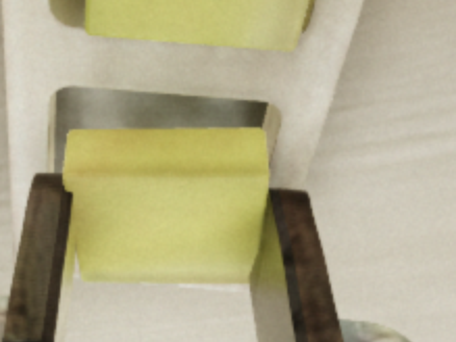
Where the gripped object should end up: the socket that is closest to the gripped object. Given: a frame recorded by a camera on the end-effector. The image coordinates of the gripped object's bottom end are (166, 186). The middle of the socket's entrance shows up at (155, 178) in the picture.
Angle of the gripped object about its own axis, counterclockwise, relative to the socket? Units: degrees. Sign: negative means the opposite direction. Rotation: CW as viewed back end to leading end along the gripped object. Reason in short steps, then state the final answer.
Across its leading end, its midline runs from (76, 186) to (258, 186)
Matched to the socket, that would run from (76, 179) to (256, 193)
So it's rolled about 7° counterclockwise
Final answer: 7

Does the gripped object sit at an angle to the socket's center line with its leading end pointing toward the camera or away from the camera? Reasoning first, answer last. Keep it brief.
If it were straight, the gripped object would be seen about 45° from end-on
It's seen about 51° from end-on
Its back end leans 51 - 45 = 6° away from the camera, so its leading end points toward the camera
Final answer: Toward

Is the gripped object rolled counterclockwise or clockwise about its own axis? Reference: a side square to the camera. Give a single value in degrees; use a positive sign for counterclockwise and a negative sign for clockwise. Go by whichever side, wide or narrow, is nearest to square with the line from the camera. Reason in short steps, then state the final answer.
Across its leading end, its midline runs from (76, 186) to (258, 186)
Square to the camera, that would run from (76, 185) to (258, 187)
So it's rolled about 1° counterclockwise
Final answer: 1

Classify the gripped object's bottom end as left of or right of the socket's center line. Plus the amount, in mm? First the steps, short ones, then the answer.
Leading end at (166, 186), socket at (155, 178)
Gap along the axis ≈ 2.4 mm
Pushed straight in, it lands at (166, 177)
Its miss has a component of 11.2 px right
Scale that way ≈ 5.49 px/mm
Offset = 11.2 / 5.49 = 2.0 mm
Final answer: Right, 2.0 mm

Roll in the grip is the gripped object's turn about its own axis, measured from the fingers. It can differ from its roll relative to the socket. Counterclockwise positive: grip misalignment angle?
+6°

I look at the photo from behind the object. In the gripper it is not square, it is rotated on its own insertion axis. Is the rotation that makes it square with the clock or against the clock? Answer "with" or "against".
with

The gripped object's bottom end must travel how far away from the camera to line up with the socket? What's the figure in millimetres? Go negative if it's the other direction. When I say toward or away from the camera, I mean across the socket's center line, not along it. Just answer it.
0.5

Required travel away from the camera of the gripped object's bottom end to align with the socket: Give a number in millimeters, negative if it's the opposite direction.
0.5
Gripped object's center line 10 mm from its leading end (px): (165, 231)
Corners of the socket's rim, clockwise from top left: (47, 84), (286, 103), (244, 257), (47, 240)
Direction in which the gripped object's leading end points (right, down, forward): [0.07, -0.76, 0.64]
